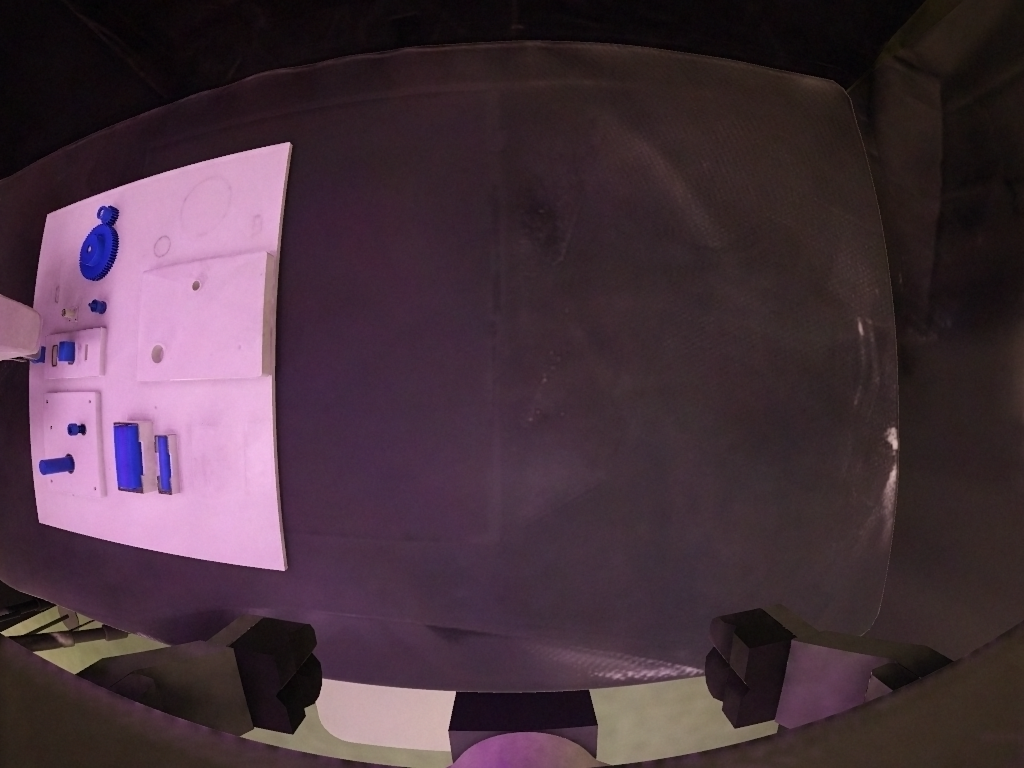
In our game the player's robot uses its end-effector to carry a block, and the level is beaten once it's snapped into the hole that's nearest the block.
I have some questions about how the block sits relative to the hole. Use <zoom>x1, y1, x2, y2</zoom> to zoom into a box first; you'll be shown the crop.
<zoom>0, 310, 100, 410</zoom>
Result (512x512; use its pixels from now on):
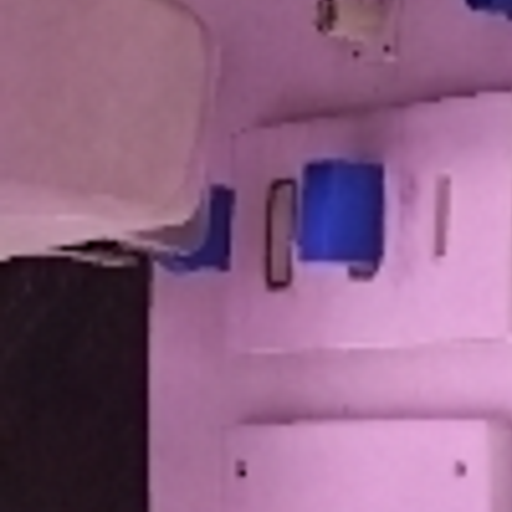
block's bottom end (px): (225, 231)
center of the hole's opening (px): (279, 234)
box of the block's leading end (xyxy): [215, 188, 235, 274]
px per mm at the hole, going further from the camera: 2.2
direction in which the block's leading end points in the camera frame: [0.03, 0.09, 1.00]
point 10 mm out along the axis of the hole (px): (247, 231)
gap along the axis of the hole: 16.5 mm
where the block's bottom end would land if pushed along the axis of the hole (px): (279, 236)
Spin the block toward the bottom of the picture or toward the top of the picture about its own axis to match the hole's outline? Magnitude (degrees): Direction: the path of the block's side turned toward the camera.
Can't tell exactly from this view: probably between 9° up and 20° down. I'd look again from closer, or from another side.
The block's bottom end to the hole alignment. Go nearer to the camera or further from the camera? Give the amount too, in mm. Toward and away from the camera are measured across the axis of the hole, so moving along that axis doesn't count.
Hard to tell from this view: somewhere between 5.0 mm nearer and 5.0 mm further. A closer look or another angle would help.
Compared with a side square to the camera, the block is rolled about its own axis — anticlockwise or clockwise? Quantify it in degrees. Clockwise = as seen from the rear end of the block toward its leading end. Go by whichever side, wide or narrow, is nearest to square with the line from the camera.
Can't tell exactly from this view: somewhere between 1° clockwise and 28° anticlockwise. I'd look again from closer, or from another side.
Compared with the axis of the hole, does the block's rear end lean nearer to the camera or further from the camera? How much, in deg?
2° further
